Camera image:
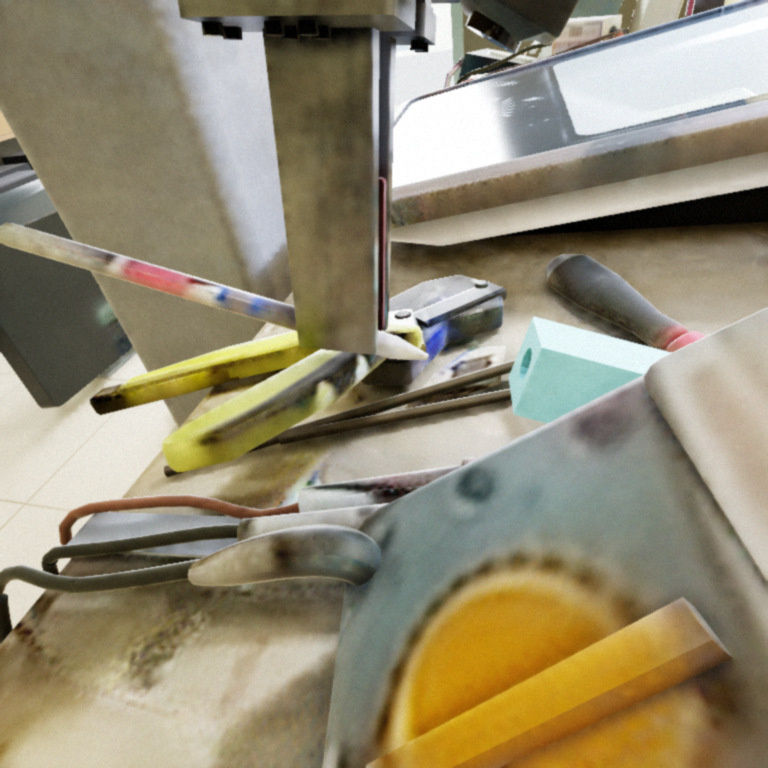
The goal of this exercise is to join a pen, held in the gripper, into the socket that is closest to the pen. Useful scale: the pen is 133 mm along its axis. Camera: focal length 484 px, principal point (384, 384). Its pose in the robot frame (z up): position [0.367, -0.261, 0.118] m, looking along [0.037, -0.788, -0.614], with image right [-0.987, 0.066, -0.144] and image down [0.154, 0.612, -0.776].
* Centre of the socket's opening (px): (525, 363)
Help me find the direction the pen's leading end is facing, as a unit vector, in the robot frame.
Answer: [-0.90, 0.25, -0.35]
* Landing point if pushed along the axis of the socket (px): (515, 381)
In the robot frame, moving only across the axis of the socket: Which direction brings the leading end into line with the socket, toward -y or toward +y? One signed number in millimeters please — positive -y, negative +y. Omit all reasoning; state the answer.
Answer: -2
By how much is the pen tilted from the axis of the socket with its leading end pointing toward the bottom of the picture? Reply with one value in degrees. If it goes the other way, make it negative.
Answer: 1
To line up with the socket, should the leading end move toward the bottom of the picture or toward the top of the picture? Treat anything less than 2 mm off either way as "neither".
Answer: Up
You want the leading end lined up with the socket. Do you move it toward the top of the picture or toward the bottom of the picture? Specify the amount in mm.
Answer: Up, 6 mm
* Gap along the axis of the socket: 27 mm
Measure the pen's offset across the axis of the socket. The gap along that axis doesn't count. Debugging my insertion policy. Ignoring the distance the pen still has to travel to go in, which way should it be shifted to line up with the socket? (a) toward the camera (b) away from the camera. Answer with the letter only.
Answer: a
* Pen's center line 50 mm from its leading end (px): (267, 310)
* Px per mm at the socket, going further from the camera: 0.9
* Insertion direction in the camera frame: [0.96, 0.26, -0.03]
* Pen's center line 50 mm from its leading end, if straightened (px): (266, 314)
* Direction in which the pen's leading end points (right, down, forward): [0.96, 0.28, -0.02]
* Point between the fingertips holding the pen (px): (345, 333)
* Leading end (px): (428, 357)
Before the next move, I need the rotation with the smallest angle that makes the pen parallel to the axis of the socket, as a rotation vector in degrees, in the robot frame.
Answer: [0, 1, 0]
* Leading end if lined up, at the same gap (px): (434, 339)
